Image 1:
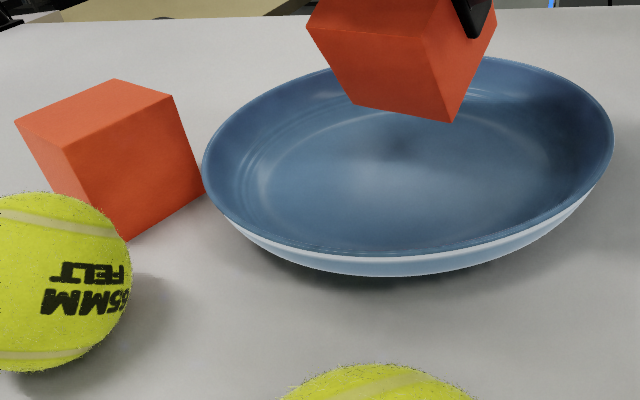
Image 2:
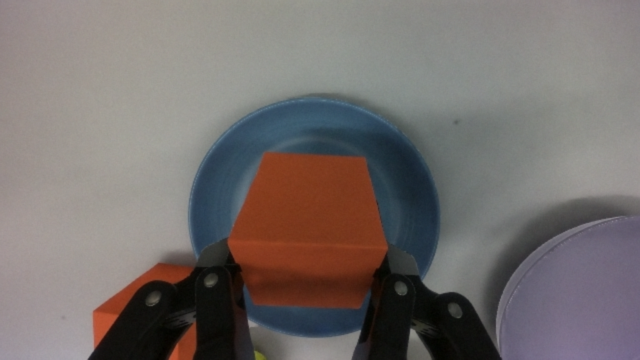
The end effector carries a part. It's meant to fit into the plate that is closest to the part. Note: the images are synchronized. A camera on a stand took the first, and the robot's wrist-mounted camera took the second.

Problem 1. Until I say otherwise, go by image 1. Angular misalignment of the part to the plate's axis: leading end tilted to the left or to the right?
Right

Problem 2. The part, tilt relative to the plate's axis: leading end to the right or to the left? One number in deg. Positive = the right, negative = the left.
14

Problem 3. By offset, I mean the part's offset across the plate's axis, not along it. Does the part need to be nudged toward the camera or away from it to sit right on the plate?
Toward it

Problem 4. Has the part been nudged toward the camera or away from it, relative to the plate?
Away from it

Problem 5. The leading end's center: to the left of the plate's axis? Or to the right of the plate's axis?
Right

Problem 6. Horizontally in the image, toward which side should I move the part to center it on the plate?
The left.

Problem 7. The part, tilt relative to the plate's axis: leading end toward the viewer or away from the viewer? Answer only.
Away

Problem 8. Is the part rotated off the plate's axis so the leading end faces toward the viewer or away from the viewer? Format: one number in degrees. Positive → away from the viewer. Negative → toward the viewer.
28
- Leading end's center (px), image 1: (422, 66)
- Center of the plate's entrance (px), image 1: (392, 123)
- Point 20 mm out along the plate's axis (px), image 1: (389, 87)
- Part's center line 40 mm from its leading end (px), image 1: (401, 12)
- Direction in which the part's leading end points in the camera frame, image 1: [0.42, 0.41, 0.81]
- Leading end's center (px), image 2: (313, 191)
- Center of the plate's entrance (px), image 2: (312, 229)
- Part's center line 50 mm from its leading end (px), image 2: (309, 260)
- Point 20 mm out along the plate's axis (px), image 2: (311, 241)
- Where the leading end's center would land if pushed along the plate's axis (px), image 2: (314, 186)
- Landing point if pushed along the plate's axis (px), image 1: (423, 96)

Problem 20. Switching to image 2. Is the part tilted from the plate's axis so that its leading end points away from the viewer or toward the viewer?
Toward

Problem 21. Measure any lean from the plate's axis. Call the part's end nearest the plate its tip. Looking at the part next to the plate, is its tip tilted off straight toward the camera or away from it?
Its tip is tilted off toward the camera.
